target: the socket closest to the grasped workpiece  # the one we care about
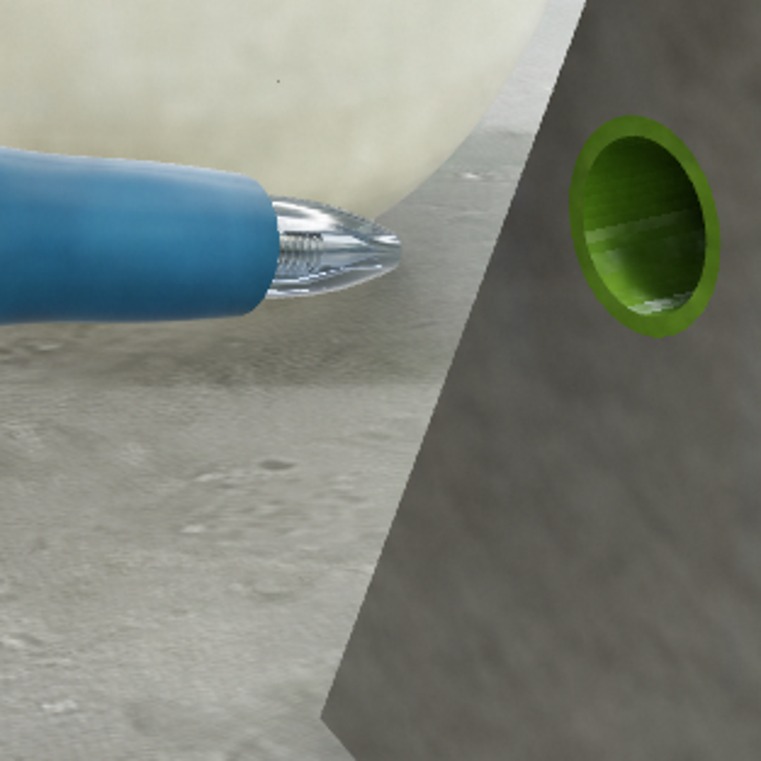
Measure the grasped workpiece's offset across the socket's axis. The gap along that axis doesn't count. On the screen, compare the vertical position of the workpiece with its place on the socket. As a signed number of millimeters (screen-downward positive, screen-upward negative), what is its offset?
-2.3 mm

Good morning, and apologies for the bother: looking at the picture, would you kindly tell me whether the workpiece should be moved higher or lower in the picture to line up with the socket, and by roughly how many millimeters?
Lower, by 2.3 mm

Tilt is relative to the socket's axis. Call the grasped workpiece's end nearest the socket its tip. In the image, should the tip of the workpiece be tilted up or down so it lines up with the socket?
up

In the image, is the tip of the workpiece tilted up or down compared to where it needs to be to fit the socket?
down

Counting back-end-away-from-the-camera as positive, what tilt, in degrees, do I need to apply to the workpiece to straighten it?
3.4 degrees

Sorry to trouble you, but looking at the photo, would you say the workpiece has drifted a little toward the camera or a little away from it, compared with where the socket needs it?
toward

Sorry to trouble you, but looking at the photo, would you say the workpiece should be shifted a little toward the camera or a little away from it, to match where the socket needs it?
away

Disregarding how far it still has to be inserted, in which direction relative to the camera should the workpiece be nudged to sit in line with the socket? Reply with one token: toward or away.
away
